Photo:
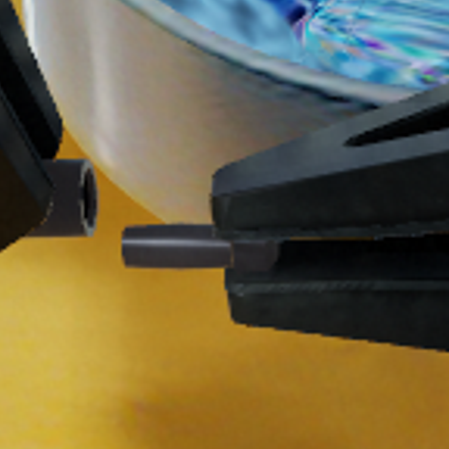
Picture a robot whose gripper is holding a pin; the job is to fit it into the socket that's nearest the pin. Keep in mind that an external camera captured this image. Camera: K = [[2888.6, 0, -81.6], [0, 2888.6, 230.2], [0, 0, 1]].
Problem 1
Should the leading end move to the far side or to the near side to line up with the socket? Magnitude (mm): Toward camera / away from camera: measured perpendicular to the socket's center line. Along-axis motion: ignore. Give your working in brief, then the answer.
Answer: Leading end at [127, 247], socket at [89, 197]
Gap along the axis ≈ 3.5 mm
Pushed straight in, it lands at [95, 247]
Its miss has a component of 5.0 px to the far side
Scale that way ≈ 2.13 px/mm
Offset = 5.0 / 2.13 = 2.3 mm
Answer: 2.3 mm to the near side
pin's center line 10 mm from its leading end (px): [217, 246]
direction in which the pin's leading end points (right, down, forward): [-0.94, 0.01, 0.35]
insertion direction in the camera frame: [-0.96, 0.03, 0.29]
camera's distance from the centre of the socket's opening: 31.2 cm
